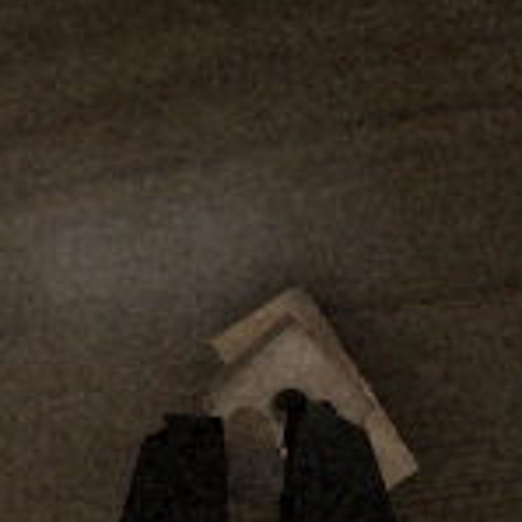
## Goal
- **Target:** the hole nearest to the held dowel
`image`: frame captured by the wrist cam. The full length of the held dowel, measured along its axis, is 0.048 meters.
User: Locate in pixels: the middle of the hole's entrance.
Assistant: [290, 408]
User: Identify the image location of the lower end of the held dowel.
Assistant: [247, 428]
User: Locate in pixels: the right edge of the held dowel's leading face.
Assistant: [270, 428]
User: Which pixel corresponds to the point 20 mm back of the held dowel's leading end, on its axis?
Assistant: [250, 445]
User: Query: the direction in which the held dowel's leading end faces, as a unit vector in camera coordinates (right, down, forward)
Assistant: [-0.06, -0.17, 0.98]
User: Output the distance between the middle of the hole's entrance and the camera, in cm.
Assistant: 19.5 cm
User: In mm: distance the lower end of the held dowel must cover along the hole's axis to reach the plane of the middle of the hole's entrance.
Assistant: Hard to tell from nearly end-on: roughly 18 to 38 mm. A side view would settle it.
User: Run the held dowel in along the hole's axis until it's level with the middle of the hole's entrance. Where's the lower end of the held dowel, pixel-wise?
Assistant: [246, 401]
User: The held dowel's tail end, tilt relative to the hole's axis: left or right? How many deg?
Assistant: Right, 0.9 degrees
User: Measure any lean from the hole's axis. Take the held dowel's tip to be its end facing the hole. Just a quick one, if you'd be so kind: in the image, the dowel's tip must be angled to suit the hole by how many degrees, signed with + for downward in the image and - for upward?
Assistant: -4.2°
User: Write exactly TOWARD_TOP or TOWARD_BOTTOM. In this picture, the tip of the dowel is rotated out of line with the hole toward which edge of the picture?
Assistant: TOWARD_BOTTOM
